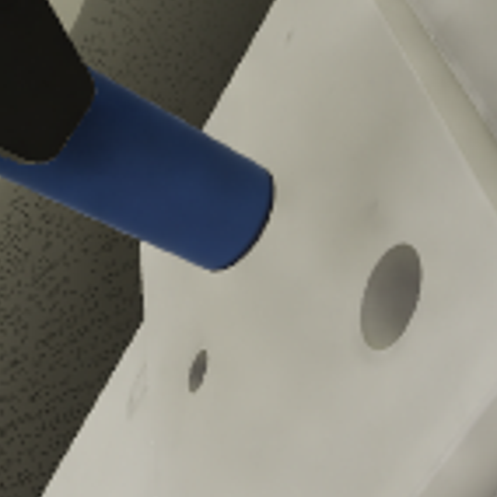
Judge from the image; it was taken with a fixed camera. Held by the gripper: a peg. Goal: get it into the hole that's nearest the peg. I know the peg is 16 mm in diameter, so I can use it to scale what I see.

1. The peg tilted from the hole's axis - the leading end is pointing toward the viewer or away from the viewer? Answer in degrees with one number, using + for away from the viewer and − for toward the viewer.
10
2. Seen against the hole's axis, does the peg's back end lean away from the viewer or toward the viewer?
toward
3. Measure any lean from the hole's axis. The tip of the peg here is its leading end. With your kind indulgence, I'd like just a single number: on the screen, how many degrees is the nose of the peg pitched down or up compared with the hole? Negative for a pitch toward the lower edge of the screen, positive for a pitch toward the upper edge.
-8°
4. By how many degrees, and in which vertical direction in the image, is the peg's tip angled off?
8° down
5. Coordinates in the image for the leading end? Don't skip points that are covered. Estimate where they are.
(237, 219)
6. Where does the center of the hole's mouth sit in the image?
(389, 295)
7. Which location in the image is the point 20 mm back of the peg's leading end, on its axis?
(108, 152)
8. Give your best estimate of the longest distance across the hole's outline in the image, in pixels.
111 px
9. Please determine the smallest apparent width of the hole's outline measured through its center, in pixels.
54 px
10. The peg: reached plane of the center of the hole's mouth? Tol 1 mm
no
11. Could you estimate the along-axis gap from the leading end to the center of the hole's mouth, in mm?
27.2 mm
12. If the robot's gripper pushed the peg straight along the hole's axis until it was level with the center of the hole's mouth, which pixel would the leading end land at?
(401, 272)
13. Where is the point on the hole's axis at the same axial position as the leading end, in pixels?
(224, 246)
